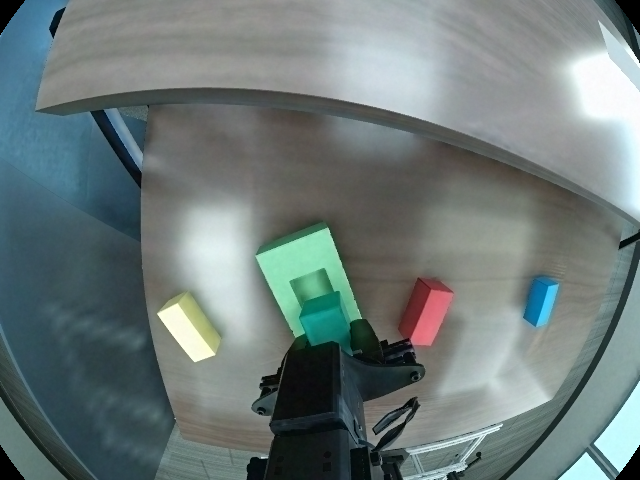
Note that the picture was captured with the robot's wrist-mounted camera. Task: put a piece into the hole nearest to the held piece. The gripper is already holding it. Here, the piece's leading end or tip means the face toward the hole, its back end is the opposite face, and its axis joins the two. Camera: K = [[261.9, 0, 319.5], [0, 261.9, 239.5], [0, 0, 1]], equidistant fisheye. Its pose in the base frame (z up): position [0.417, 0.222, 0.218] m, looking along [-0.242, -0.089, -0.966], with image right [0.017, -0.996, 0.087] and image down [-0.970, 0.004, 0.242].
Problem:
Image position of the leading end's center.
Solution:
(334, 328)
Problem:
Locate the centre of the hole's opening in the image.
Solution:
(320, 306)
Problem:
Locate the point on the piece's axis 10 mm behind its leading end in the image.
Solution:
(334, 335)
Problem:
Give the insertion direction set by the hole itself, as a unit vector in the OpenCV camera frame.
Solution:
[-0.09, -0.24, 0.97]
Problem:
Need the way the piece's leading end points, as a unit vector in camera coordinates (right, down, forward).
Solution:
[0.06, -0.17, 0.98]
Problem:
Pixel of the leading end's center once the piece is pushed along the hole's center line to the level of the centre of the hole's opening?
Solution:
(331, 318)
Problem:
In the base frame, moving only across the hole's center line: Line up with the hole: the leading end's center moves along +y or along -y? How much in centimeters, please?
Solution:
0.97 cm +y
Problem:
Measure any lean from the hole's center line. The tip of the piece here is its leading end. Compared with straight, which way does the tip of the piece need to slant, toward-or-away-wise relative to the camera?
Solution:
Toward the camera
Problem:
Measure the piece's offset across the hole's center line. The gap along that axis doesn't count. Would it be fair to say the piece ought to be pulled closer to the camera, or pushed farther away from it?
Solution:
pulled
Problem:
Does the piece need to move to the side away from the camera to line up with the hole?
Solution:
No
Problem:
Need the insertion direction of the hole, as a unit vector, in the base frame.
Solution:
[0.00, 0.00, -1.00]
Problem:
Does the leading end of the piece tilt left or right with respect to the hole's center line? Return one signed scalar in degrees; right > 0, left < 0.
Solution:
7
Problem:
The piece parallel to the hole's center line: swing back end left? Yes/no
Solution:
No
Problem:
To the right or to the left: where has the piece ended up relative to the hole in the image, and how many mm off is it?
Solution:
To the right, 7.0 mm
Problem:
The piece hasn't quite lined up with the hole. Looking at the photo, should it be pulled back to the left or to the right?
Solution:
It should be pulled back to the left.
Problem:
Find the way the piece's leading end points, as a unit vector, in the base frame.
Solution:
[-0.07, -0.15, -0.99]
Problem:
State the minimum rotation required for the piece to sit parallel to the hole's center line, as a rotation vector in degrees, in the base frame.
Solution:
[8, -4, 0]
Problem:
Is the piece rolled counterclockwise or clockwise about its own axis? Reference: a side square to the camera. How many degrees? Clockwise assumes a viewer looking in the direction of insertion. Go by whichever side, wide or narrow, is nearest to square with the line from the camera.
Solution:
20 degrees counterclockwise
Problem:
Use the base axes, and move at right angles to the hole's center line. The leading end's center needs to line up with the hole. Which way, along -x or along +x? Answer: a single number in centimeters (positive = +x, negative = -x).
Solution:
1.17
